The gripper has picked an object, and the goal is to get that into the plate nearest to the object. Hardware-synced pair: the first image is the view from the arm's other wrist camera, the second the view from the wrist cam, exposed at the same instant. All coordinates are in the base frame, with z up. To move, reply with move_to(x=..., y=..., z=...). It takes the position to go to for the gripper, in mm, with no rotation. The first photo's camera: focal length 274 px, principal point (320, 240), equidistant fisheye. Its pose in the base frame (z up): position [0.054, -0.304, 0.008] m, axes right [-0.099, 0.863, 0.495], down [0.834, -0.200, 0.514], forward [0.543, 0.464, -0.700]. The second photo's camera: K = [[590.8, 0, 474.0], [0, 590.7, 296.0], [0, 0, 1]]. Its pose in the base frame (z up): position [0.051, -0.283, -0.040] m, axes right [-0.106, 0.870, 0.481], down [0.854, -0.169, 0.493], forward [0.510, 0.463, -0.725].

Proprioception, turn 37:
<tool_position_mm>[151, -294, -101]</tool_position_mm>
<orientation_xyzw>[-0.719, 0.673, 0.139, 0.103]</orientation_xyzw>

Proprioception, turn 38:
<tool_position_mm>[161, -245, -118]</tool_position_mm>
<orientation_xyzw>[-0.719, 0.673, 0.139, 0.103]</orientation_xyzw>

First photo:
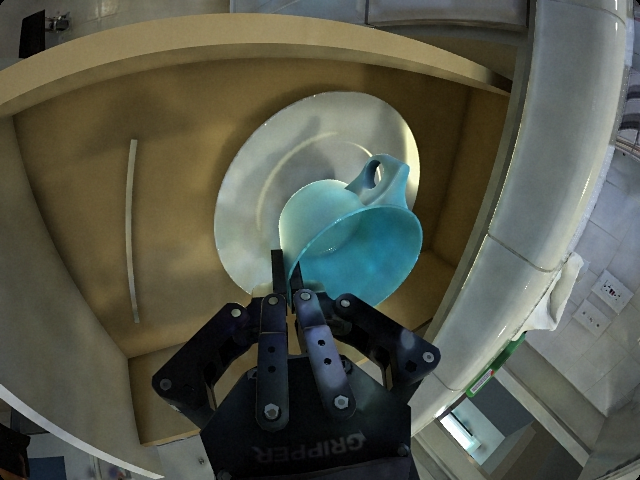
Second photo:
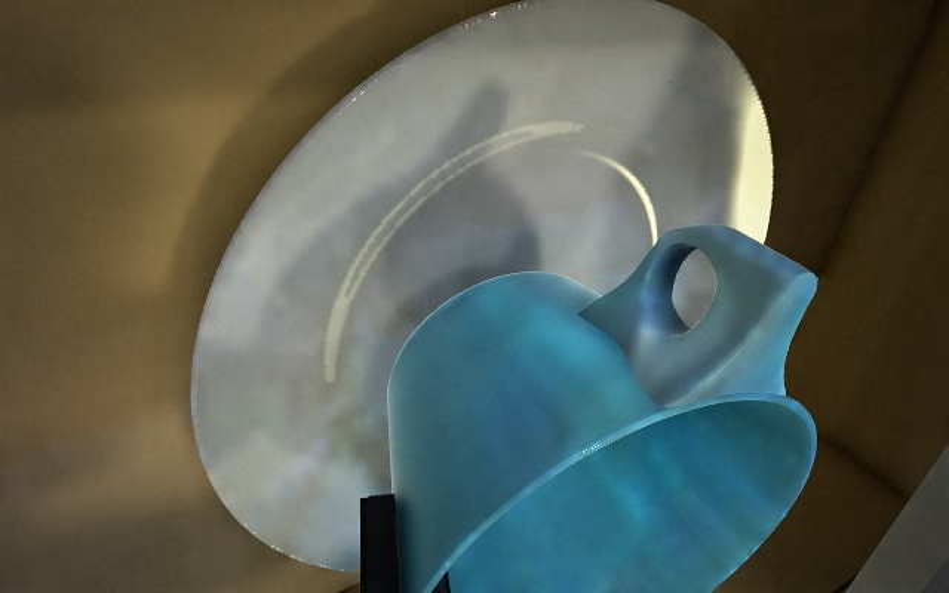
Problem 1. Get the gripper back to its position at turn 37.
move_to(x=151, y=-294, z=-101)
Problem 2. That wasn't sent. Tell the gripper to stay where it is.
move_to(x=161, y=-245, z=-118)
